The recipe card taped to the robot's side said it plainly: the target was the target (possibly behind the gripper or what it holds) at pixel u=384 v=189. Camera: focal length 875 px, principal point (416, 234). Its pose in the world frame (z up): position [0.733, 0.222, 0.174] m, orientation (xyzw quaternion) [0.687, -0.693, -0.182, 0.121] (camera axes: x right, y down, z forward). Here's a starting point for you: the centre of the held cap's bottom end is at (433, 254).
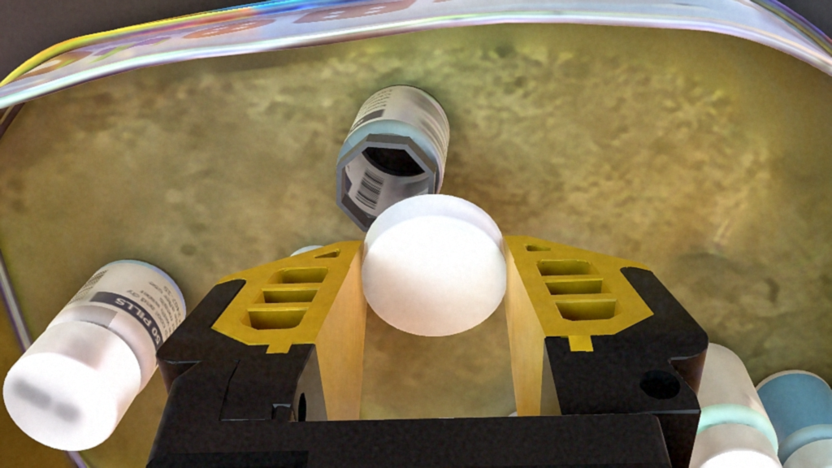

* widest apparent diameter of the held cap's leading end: 142 px
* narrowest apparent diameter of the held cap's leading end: 116 px
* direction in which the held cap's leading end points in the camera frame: [0.01, -0.55, 0.84]
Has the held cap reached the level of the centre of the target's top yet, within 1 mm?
no
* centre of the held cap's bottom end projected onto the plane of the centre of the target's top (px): (441, 204)
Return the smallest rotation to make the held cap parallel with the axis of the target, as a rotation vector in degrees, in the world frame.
[-4, 9, 0]
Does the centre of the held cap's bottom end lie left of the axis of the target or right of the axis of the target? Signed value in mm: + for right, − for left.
15
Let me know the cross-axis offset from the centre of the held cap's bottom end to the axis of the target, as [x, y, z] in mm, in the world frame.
[4.1, 14.8, 0.0]
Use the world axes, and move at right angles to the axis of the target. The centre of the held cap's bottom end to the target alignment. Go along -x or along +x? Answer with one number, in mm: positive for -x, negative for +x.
-4
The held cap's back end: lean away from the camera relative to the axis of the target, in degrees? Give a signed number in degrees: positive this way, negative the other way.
7
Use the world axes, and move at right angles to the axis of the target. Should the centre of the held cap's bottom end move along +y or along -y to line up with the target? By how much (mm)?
15 mm +y
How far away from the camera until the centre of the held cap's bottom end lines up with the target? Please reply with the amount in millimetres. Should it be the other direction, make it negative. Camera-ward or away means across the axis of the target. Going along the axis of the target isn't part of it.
-1
